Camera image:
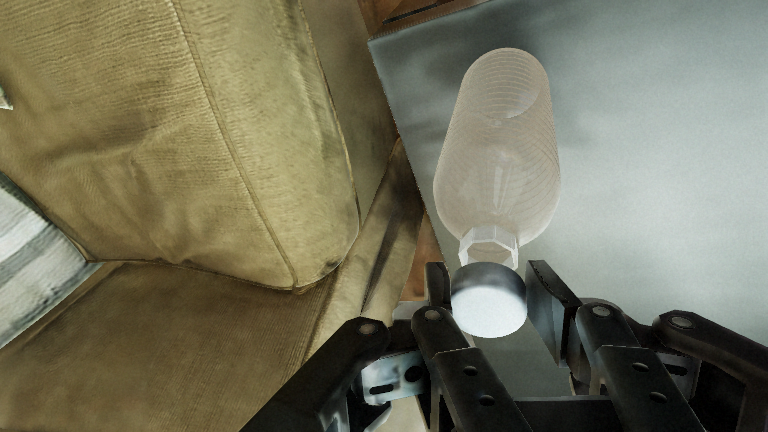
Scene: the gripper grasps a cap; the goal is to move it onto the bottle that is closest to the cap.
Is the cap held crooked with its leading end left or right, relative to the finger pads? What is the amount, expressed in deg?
right, 12°
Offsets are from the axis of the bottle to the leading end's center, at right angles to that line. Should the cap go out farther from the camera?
No
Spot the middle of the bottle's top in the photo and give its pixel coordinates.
x=487, y=260
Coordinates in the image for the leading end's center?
x=486, y=288
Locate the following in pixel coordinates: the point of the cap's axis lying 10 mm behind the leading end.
x=485, y=307
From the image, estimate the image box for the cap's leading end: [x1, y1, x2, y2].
[448, 260, 526, 314]
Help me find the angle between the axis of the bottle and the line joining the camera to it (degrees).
43°
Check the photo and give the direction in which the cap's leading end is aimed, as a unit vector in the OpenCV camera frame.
[0.22, -0.59, 0.78]
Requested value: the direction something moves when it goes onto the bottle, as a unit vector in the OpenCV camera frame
[0.24, -0.60, 0.76]
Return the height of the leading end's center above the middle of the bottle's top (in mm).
13.4 mm
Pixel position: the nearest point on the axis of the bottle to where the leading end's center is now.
x=486, y=283
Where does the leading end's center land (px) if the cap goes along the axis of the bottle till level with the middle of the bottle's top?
x=488, y=265
